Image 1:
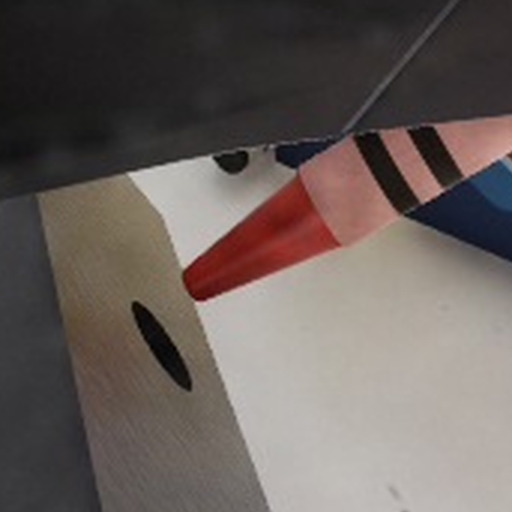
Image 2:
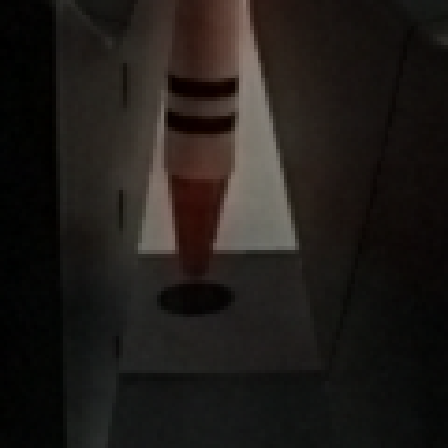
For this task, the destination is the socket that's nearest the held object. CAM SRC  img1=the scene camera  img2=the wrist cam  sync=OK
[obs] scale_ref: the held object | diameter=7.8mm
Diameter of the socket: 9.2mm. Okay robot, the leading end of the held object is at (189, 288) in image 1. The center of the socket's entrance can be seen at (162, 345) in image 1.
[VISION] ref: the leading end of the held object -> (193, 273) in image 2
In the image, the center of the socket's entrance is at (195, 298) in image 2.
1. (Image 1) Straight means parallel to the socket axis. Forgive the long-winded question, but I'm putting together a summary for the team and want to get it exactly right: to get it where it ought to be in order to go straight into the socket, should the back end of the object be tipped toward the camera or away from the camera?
Away
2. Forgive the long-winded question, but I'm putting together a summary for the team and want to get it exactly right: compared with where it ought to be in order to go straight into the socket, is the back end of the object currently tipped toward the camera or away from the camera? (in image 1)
Toward
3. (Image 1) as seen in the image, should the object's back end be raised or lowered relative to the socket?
it should be raised.
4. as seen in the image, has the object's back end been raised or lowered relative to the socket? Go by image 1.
it's been lowered.
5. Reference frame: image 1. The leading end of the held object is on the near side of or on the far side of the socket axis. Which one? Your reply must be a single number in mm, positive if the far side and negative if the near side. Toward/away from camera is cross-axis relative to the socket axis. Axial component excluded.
-3
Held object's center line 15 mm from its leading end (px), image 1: (340, 196)
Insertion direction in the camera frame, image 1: [-0.83, 0.56, 0.08]
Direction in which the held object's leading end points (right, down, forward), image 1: [-0.84, 0.52, 0.16]
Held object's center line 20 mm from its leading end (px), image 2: (201, 110)
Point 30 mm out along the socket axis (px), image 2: (181, 58)
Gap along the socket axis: 5 mm
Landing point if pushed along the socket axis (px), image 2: (195, 312)
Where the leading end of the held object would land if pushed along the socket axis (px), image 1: (138, 321)
